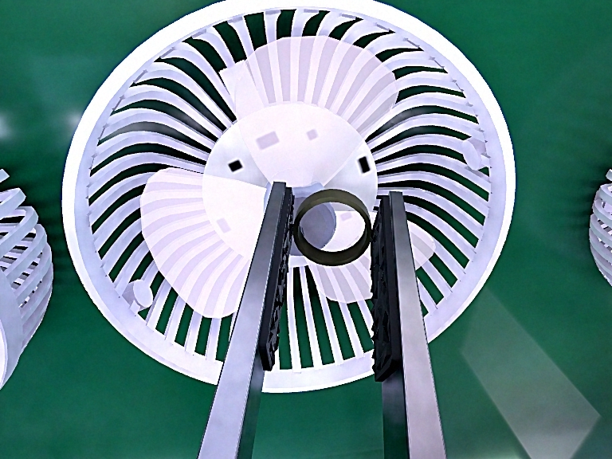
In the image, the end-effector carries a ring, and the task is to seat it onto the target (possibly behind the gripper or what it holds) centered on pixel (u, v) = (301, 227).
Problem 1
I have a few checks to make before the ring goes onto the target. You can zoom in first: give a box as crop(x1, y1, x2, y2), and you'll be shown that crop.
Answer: crop(220, 120, 420, 320)
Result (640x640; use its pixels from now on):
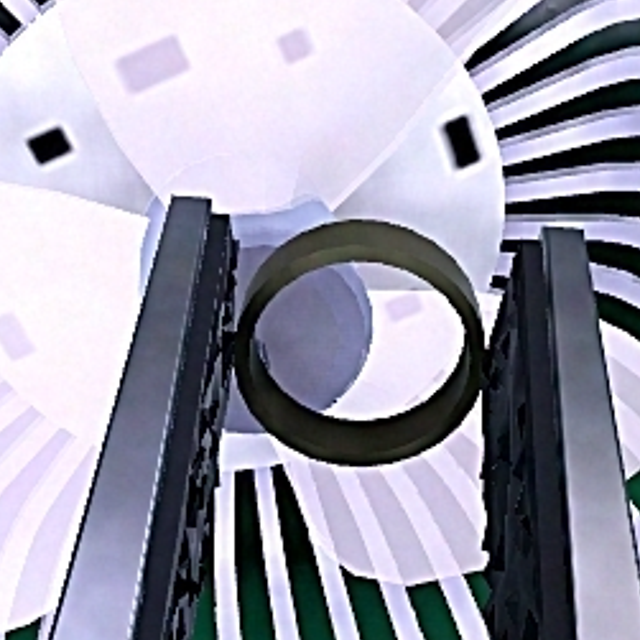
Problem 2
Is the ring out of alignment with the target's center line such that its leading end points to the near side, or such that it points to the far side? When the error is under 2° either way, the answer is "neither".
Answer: Far side
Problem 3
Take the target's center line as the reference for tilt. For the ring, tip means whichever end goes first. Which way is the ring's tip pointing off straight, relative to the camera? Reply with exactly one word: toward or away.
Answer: away
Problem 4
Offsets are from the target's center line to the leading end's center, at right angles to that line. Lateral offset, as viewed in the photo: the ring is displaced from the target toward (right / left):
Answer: Right
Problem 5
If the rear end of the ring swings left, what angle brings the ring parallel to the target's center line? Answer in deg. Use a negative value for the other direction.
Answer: -10.8
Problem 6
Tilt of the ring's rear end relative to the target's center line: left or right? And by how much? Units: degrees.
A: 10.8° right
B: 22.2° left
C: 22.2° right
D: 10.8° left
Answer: D
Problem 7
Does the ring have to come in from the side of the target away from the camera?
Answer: No
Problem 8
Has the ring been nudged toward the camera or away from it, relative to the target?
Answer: Toward it
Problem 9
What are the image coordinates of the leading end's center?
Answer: (359, 331)
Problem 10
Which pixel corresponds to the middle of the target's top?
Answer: (260, 343)
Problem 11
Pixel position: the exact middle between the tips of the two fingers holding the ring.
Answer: (365, 292)
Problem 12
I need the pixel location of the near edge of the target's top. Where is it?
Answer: (226, 244)
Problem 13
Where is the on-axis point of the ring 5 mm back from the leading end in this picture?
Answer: (358, 352)
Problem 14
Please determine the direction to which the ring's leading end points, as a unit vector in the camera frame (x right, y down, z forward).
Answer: [0.08, -0.48, 0.87]
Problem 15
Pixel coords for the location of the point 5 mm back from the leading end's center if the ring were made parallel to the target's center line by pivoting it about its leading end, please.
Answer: (367, 352)
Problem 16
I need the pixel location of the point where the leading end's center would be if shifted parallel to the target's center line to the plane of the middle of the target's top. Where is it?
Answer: (344, 293)
